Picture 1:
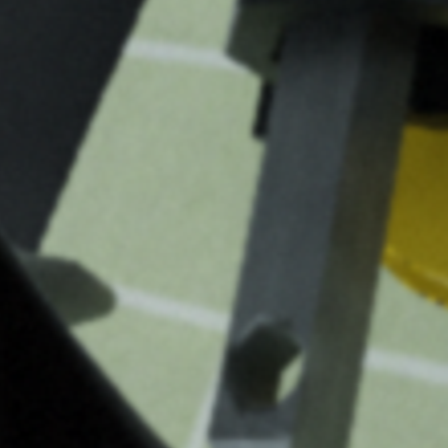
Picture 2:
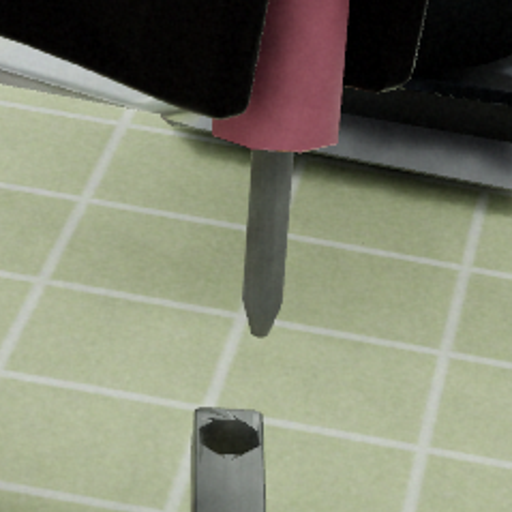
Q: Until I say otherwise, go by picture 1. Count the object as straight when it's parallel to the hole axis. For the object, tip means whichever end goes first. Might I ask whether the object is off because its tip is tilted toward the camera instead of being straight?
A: No
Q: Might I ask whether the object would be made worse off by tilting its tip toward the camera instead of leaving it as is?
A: No
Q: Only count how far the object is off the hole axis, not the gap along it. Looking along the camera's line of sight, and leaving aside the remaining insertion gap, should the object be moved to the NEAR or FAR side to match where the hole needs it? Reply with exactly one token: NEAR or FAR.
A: NEAR
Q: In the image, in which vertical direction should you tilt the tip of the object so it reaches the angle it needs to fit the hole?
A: Down
